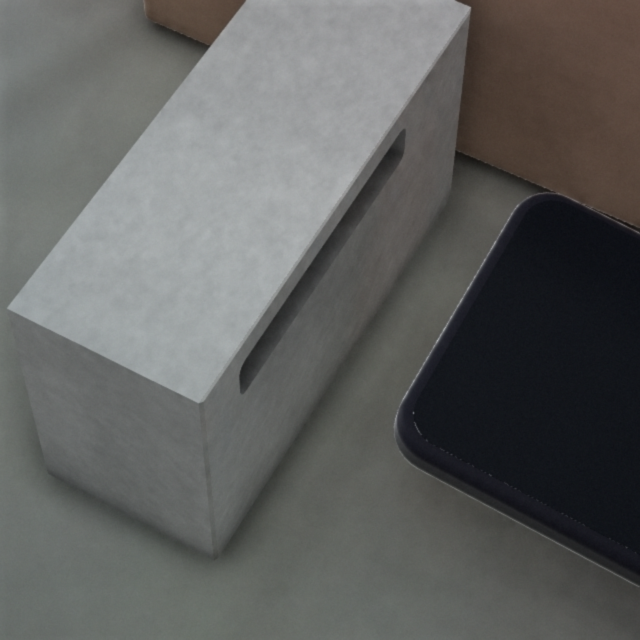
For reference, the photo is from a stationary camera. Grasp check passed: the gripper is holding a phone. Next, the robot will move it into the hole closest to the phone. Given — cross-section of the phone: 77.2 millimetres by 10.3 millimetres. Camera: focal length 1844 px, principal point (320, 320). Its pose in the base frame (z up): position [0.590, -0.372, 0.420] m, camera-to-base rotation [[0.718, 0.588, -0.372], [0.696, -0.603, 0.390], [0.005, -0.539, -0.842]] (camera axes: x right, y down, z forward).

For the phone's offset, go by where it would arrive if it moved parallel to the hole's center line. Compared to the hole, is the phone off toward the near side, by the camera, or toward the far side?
Toward the near side, 4.3 mm.
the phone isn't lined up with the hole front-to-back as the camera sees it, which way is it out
forward, toward the camera
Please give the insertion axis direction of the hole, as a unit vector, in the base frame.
[-0.97, -0.26, 0.00]
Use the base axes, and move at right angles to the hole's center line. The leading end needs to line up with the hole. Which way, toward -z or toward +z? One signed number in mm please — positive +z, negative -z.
-4.6
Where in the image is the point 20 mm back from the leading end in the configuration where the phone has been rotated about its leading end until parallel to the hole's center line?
(536, 345)
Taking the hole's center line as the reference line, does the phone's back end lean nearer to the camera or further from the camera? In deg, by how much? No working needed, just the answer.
6 degrees further
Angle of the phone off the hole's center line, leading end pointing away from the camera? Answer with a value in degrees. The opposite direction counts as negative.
-6
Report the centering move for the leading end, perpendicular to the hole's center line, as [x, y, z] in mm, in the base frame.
[-0.2, 0.7, -4.6]
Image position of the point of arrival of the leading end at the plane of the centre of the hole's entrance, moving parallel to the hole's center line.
(324, 247)
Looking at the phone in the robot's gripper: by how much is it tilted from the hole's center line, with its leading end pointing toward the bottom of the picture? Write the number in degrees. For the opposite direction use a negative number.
-3
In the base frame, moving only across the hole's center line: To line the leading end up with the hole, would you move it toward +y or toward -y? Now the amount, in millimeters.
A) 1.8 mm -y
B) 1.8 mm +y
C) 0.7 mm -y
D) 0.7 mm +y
D
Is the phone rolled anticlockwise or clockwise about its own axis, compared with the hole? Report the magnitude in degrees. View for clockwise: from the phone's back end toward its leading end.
2 degrees anticlockwise
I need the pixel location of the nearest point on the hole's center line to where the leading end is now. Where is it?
(457, 317)
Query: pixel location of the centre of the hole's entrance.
(326, 256)
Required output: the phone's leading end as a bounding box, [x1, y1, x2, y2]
[386, 190, 524, 433]
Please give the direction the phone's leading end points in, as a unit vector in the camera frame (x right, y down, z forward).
[-0.88, -0.46, 0.15]
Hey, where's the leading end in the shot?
(457, 308)
